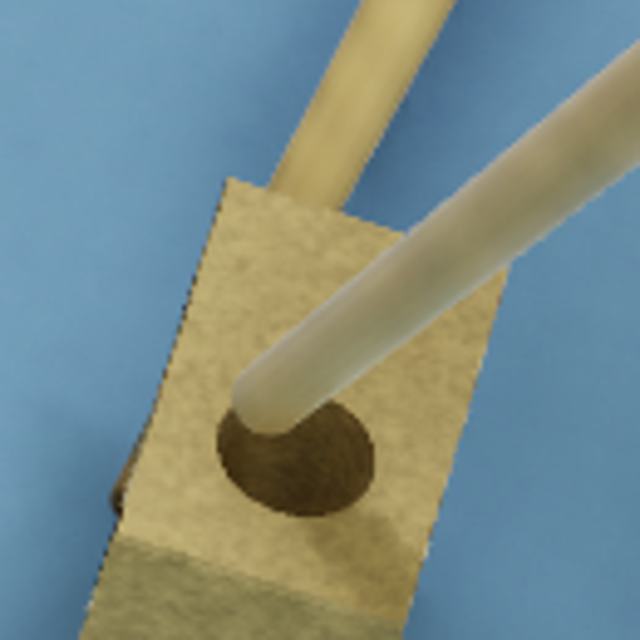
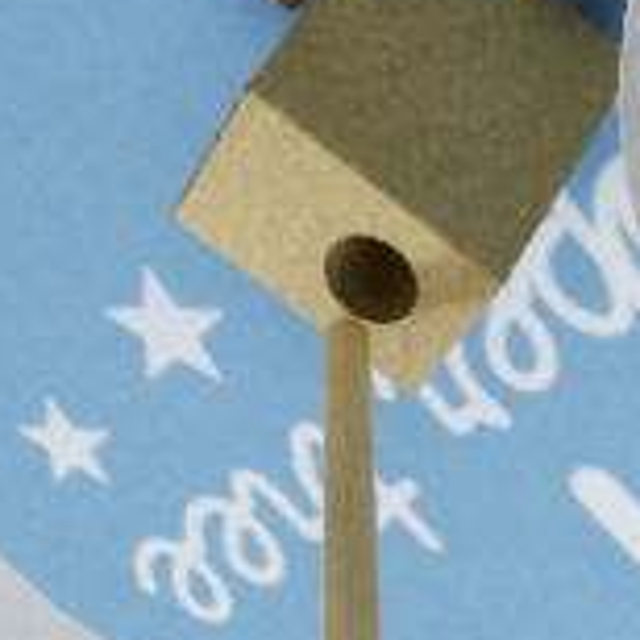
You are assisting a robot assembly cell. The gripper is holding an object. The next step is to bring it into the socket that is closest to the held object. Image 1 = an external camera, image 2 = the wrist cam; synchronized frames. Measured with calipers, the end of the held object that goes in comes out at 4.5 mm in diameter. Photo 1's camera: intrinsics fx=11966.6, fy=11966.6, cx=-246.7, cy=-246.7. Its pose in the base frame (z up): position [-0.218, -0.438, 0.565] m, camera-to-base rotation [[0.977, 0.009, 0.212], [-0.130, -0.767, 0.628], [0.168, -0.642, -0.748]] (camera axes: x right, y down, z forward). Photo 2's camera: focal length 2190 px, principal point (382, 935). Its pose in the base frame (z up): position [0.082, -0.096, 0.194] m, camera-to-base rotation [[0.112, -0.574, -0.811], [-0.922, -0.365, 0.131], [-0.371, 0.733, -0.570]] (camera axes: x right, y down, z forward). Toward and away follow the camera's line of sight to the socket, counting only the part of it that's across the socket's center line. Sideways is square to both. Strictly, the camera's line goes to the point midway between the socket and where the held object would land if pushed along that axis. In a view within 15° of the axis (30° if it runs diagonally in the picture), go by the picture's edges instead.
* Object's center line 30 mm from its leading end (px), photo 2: (350, 555)
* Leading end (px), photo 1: (264, 401)
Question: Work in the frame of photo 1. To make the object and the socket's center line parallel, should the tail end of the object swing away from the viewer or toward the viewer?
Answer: Away
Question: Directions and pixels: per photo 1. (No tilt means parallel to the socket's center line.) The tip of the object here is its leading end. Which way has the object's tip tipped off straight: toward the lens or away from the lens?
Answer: Away from the lens, by 19°.
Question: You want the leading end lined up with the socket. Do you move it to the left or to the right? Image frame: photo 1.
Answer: Right
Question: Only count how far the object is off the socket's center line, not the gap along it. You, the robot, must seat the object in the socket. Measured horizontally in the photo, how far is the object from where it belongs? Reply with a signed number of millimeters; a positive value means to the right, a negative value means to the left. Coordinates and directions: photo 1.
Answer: -2.6 mm
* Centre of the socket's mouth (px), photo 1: (296, 451)
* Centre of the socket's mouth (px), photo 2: (370, 280)
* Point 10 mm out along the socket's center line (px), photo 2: (328, 344)
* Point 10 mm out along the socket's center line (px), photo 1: (332, 344)
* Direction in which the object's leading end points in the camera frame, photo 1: [-0.27, 0.30, 0.92]
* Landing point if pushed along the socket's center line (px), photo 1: (248, 450)
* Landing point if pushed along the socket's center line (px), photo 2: (366, 304)
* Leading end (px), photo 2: (347, 333)
